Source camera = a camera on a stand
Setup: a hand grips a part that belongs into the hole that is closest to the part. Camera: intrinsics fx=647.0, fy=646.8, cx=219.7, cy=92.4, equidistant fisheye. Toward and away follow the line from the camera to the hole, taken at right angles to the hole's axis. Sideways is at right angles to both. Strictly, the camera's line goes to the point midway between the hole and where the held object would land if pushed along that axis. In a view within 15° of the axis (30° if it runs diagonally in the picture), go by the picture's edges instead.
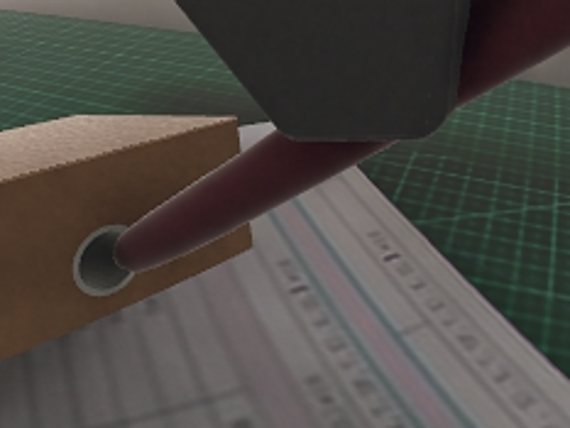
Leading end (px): [130, 254]
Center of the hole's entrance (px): [108, 260]
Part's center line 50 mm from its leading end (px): [362, 115]
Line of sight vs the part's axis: 27.3°
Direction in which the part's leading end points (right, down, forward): [-0.51, 0.43, 0.74]
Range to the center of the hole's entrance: 9.7 cm
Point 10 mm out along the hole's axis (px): [151, 273]
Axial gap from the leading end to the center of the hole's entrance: 2 mm
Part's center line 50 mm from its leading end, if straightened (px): [450, 327]
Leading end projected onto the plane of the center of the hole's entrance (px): [121, 251]

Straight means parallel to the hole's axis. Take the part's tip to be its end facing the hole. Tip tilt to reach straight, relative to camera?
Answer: 19.2° toward the camera.

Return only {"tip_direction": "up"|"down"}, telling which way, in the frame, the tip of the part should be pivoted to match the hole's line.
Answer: {"tip_direction": "up"}

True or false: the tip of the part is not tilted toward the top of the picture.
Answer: True

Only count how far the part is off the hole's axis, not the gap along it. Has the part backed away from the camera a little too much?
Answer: Yes
